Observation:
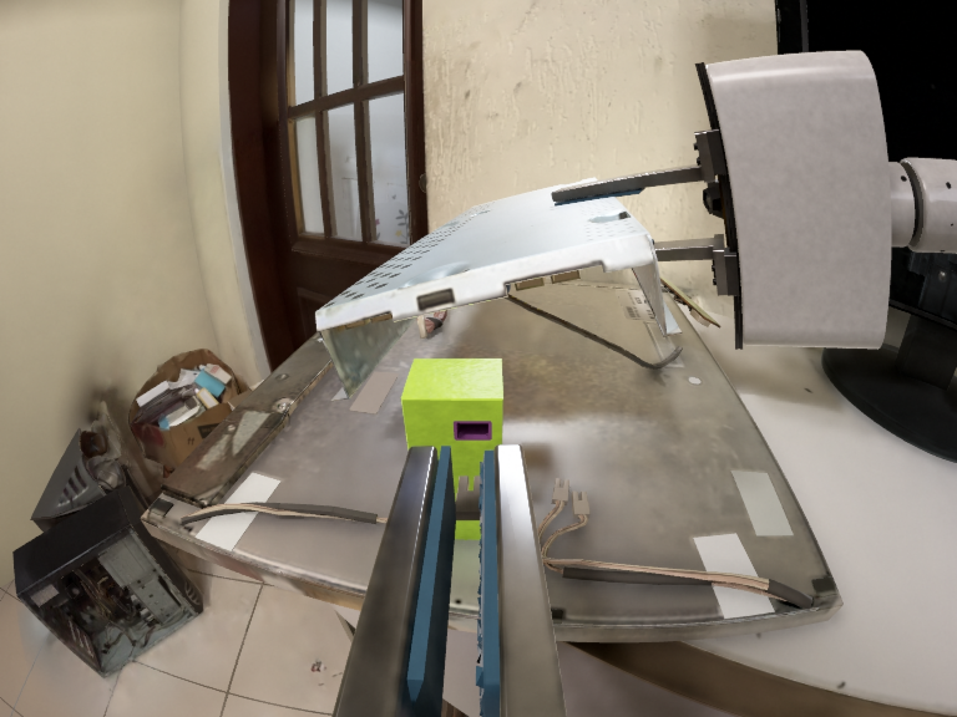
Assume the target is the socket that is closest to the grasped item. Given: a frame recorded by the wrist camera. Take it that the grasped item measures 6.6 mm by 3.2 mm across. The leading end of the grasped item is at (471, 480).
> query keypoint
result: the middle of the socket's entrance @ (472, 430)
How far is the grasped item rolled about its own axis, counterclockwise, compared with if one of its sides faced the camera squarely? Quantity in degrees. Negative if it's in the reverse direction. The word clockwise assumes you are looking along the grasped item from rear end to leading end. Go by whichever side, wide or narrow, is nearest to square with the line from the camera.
6
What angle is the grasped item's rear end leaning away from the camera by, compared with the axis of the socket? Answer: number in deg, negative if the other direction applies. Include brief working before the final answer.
If it were straight, the grasped item would be seen about 44° from end-on
It's seen about 42° from end-on
Its rear end leans 44 - 42 = 2° closer to the camera, so its leading end points farther from the camera
Answer: -2
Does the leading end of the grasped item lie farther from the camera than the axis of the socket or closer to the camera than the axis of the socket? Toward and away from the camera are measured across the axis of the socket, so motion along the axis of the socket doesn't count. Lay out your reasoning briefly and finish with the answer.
Leading end at (471, 480), socket at (472, 430)
Gap along the axis ≈ 23.6 mm
Pushed straight in, it lands at (474, 425)
Its miss has a component of 5.8 px closer to the camera
Scale that way ≈ 2.64 px/mm
Offset = 5.8 / 2.64 = 2.2 mm
Answer: closer
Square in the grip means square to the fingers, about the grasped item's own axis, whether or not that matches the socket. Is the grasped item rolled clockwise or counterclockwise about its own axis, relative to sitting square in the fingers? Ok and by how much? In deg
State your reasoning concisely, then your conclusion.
Across its leading end, its midline runs from (459, 480) to (483, 479)
Square in the fingers, that would run from (459, 480) to (483, 480)
So it's rolled about 0°
Answer: 0°
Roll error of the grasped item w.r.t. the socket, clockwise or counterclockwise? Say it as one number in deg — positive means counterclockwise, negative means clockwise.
1
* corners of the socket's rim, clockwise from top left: (456, 422), (488, 422), (488, 438), (457, 438)
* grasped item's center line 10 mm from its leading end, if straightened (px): (470, 508)
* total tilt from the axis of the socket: 3°
